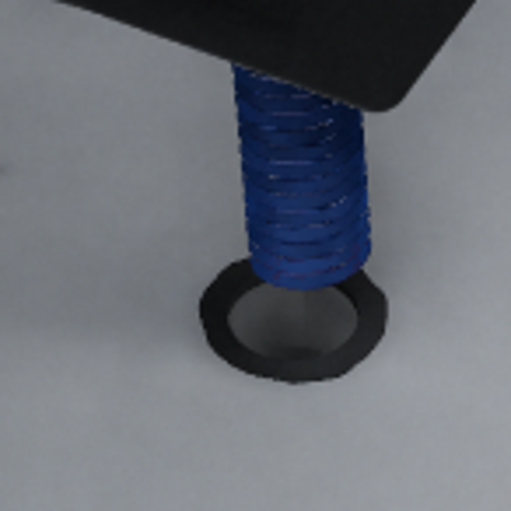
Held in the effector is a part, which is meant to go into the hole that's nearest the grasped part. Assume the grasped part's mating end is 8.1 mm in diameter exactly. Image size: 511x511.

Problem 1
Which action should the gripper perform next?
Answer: Tilt the part's rear end 2.5° to the right and 7.1° nearer to the camera, pivoting on its bottom. Move the part 1.2 mm to the left and 4.4 mm further from the camera. Then guide it straight in.
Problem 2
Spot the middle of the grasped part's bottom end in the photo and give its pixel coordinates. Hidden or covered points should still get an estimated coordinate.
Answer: (310, 253)
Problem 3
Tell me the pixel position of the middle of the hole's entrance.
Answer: (293, 314)
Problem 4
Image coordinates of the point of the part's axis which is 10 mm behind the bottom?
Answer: (302, 129)
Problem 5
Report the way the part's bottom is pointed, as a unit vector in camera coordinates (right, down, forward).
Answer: [0.01, 0.81, 0.59]
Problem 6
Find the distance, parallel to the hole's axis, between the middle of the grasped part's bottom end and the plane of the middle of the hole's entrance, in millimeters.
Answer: 9.9 mm
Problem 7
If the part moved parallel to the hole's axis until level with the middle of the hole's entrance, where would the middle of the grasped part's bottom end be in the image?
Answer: (311, 360)
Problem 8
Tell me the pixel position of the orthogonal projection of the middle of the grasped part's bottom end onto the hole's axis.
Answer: (292, 207)
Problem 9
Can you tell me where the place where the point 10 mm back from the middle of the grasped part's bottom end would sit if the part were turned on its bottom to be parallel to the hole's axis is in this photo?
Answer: (309, 141)
